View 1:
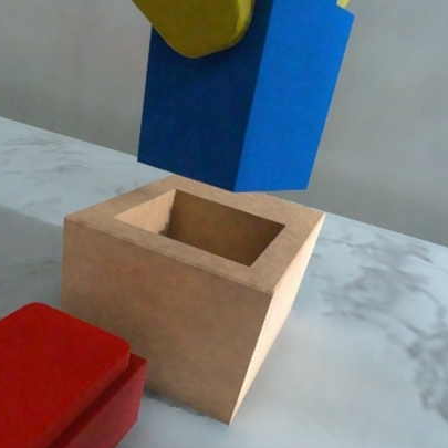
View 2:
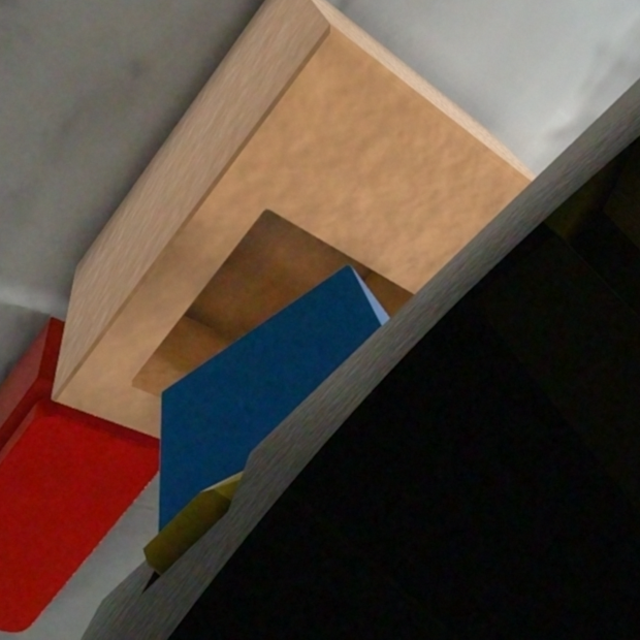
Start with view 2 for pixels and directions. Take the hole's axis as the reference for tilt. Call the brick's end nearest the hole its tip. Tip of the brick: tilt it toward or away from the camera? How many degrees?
Toward, 6°
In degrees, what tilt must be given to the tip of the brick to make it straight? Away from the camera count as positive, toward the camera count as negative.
-6°
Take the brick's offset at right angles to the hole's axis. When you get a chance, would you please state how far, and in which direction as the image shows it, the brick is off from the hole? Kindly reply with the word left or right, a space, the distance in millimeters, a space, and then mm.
right 1.6 mm
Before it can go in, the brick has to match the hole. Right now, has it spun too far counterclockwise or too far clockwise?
clockwise
